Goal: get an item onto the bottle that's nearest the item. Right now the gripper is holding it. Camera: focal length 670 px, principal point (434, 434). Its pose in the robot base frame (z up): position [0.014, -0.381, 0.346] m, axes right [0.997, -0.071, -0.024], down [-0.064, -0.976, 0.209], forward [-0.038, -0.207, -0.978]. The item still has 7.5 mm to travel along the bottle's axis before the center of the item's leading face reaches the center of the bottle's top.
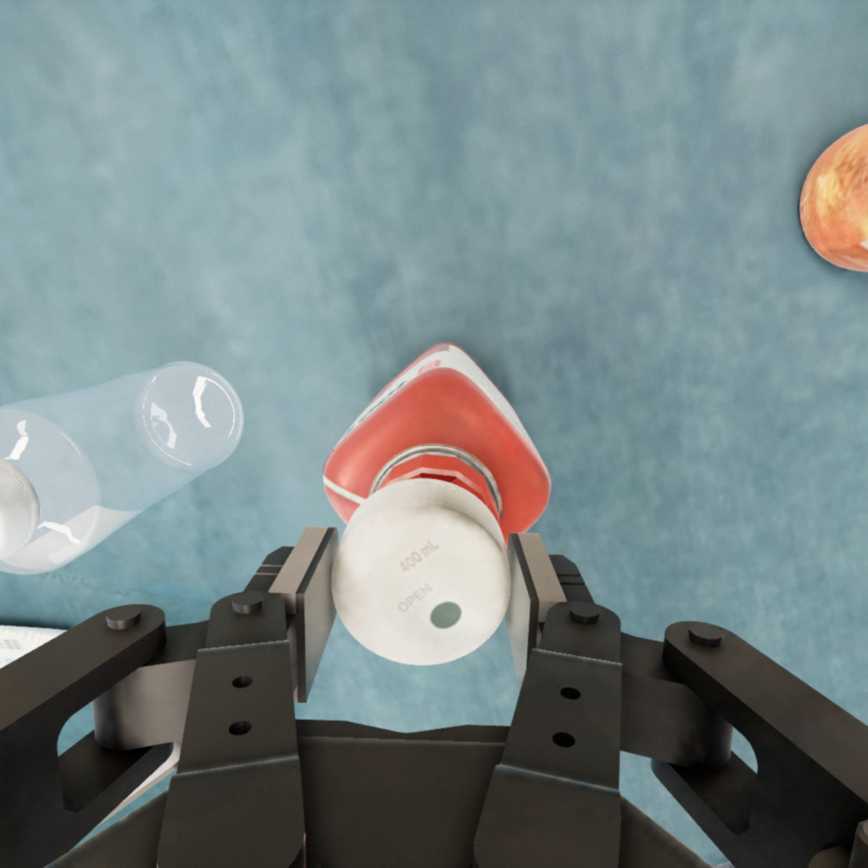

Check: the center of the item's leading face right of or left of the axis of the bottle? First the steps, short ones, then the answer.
Leading end at (423, 554), bottle at (432, 532)
Gap along the axis ≈ 7.5 mm
Pushed straight on, it lands at (424, 543)
Its miss has a component of 6.7 px left
Scale that way ≈ 3.88 px/mm
Offset = 6.7 / 3.88 = 1.7 mm
So: left
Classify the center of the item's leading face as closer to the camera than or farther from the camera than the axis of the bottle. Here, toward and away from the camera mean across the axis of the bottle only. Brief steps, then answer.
Leading end at (423, 554), bottle at (432, 532)
Gap along the axis ≈ 7.5 mm
Pushed straight on, it lands at (424, 543)
Its miss has a component of 11.9 px farther from the camera
Scale that way ≈ 3.67 px/mm
Offset = 11.9 / 3.67 = 3.2 mm
So: farther
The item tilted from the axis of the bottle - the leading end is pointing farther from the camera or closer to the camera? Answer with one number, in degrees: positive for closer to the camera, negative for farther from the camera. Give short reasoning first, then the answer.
If it were straight, the item would be seen about 22° from end-on
It's seen about 26° from end-on
Its rear end leans 26 - 22 = 4° farther from the camera, so its leading end points closer to the camera
So: 4
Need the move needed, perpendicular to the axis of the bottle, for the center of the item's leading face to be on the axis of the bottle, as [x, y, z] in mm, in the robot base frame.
[2.2, 2.9, 0.0]
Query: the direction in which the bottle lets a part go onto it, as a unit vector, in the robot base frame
[0.00, 0.00, -1.00]
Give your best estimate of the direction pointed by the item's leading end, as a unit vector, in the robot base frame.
[0.00, 0.06, -1.00]
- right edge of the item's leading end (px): (504, 561)
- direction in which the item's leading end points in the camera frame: [0.02, -0.27, 0.96]
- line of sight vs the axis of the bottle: 20°
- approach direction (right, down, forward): [0.02, -0.21, 0.98]
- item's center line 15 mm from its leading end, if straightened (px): (420, 580)
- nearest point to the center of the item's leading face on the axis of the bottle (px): (431, 543)
